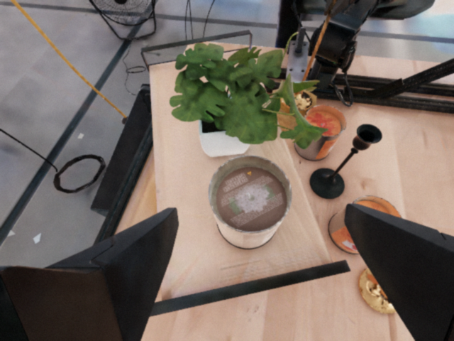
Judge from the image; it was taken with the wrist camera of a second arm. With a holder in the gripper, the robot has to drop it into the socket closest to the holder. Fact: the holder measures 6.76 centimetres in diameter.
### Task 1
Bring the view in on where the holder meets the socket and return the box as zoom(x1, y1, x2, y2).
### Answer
zoom(210, 0, 380, 170)
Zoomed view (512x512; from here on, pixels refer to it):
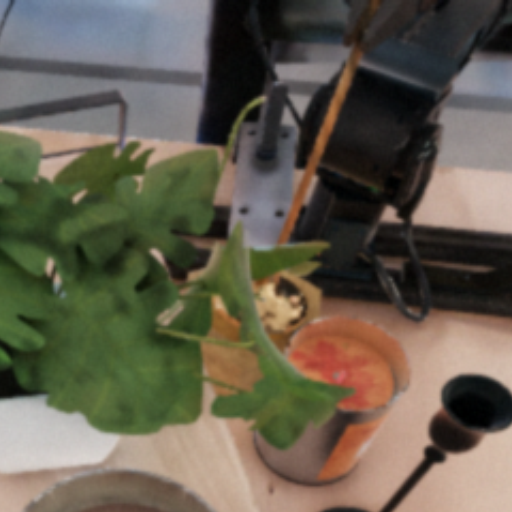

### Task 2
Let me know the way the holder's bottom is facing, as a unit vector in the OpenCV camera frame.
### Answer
[-0.07, 0.56, 0.83]

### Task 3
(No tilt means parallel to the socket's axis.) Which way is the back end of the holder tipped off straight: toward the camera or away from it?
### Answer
The back end is tipped away from the camera.

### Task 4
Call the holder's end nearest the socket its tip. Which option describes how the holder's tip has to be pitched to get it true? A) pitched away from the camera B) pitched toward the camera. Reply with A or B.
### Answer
A

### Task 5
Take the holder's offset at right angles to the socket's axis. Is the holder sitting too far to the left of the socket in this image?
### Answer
No

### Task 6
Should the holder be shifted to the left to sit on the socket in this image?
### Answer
Yes

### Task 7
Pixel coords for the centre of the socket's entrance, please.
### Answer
(250, 308)

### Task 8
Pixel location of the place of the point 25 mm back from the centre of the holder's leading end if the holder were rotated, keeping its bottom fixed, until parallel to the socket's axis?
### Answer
(266, 275)

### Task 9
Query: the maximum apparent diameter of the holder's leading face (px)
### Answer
96

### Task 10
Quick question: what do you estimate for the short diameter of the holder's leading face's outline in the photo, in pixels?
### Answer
58

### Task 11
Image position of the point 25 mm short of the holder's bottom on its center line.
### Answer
(270, 272)

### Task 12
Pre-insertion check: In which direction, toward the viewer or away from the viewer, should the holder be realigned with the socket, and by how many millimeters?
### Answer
Away from the viewer, 8 mm

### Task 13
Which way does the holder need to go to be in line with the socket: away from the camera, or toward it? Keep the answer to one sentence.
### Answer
It needs to go away from the camera.

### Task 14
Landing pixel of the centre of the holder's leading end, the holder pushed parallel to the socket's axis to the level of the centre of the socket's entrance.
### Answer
(253, 317)

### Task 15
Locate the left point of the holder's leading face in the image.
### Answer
(212, 289)

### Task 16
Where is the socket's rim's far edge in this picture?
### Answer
(260, 276)

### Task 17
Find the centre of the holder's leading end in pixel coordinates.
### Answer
(258, 302)

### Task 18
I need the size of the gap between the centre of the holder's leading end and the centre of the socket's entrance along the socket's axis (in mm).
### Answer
15
